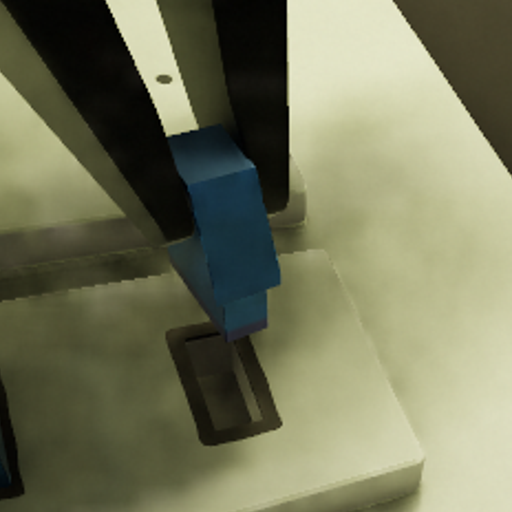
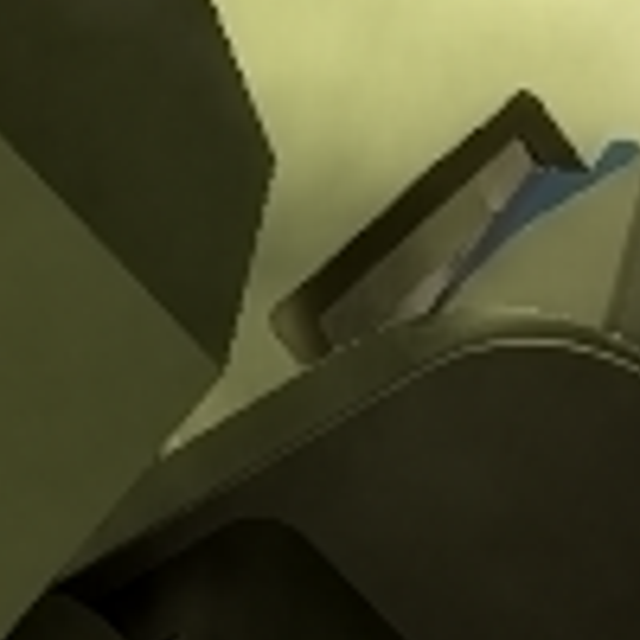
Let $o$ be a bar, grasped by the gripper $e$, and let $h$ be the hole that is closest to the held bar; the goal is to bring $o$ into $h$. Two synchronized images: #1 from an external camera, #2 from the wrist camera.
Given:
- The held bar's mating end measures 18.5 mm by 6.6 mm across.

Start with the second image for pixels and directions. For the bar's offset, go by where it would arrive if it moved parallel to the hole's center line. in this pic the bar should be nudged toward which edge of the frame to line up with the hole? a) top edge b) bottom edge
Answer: a

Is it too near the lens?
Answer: Yes

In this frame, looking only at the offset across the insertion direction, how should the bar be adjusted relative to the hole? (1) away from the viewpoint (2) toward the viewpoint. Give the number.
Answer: 1

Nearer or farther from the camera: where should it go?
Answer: farther

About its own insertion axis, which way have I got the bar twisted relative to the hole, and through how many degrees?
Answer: Counterclockwise, through 12 degrees.
